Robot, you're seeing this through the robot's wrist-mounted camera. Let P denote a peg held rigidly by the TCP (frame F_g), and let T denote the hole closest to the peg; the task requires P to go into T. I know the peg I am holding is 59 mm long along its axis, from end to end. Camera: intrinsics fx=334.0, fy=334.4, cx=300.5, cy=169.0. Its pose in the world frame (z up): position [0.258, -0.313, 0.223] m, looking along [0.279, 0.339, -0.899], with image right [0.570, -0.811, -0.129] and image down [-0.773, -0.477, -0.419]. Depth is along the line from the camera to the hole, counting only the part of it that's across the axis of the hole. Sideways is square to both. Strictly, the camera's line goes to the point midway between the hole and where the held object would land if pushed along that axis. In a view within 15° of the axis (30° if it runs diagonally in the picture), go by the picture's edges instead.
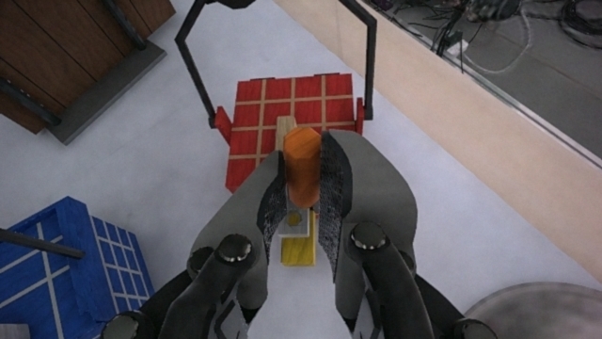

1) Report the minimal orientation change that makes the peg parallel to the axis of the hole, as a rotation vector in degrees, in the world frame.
[-3, -6, 0]
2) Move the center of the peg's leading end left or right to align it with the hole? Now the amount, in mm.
left, 8 mm
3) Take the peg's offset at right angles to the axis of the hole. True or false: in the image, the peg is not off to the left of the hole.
True
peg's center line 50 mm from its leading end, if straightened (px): (288, 162)
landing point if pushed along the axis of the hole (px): (308, 216)
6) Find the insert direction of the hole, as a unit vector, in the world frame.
[0.00, 0.00, -1.00]
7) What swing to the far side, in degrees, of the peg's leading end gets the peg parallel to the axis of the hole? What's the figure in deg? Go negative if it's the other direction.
0.3
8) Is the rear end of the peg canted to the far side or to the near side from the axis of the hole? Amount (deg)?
far side, 0.3°
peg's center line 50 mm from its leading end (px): (302, 155)
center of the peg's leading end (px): (304, 206)
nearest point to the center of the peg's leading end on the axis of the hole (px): (287, 208)
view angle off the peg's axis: 21.6°
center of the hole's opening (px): (293, 217)
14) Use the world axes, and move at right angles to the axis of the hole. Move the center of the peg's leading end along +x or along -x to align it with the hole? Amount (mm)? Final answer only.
-x, 5 mm
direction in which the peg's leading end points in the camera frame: [0.02, 0.47, 0.88]
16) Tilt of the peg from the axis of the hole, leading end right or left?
left
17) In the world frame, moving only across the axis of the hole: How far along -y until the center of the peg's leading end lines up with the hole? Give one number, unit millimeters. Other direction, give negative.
-7
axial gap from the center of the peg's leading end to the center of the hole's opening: 17 mm
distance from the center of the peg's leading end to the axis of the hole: 8 mm
